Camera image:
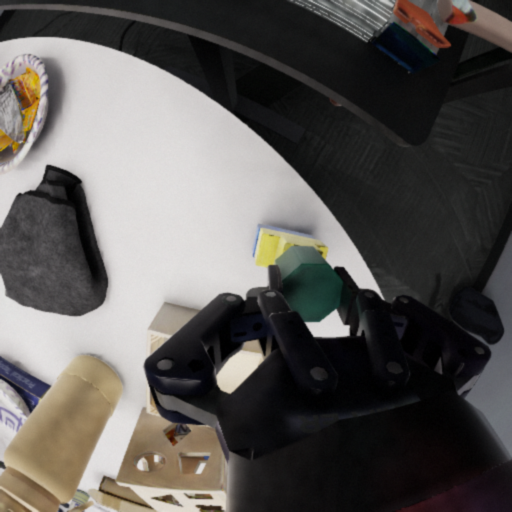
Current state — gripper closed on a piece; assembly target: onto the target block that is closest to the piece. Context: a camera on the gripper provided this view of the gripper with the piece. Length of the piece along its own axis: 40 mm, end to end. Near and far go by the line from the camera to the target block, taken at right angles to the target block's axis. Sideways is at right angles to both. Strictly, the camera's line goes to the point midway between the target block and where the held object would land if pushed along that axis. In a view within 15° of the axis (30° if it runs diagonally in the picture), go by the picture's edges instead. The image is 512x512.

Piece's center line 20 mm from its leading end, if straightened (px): (305, 281)
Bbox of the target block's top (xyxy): [274, 242, 324, 287]
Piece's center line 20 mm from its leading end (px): (304, 281)
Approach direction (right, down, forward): [-0.04, -0.28, 0.96]
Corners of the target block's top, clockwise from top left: (285, 242), (324, 251), (312, 287), (274, 279)
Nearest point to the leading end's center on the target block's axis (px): (302, 270)
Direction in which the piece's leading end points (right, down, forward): [-0.01, -0.28, 0.96]
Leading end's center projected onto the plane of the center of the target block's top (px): (297, 266)
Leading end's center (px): (299, 271)
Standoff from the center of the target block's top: 11.0 mm
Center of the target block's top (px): (299, 265)
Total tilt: 1.4°
